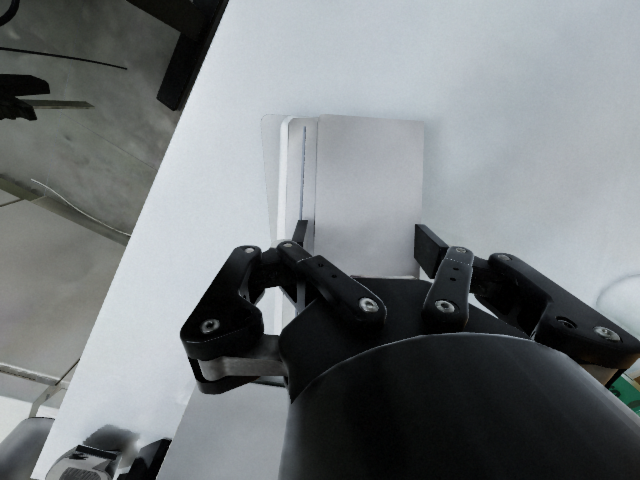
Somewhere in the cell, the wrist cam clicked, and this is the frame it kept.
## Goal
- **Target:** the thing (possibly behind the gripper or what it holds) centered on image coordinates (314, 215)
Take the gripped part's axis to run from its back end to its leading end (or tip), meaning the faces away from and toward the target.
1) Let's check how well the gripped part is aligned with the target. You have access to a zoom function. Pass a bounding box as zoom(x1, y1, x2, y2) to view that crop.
zoom(120, 110, 490, 480)
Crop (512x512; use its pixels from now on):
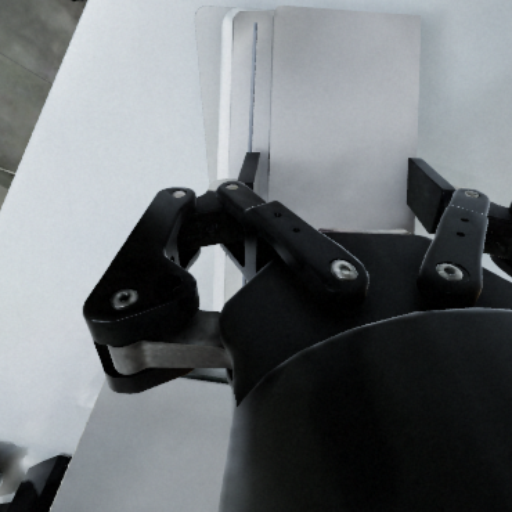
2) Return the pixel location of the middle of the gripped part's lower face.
(307, 176)
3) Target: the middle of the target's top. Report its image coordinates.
(269, 145)
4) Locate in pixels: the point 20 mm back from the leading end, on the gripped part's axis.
(312, 175)
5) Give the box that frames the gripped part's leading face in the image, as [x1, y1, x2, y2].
[212, 13, 401, 336]
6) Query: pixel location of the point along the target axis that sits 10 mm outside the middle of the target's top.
(269, 151)
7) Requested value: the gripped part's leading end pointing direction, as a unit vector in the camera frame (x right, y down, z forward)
[-0.03, 0.00, 1.00]
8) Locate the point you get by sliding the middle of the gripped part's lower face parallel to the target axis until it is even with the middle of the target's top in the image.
(298, 138)
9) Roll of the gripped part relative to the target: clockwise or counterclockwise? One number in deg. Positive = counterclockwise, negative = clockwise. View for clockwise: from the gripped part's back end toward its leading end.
-1
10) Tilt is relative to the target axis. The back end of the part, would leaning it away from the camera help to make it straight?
Yes
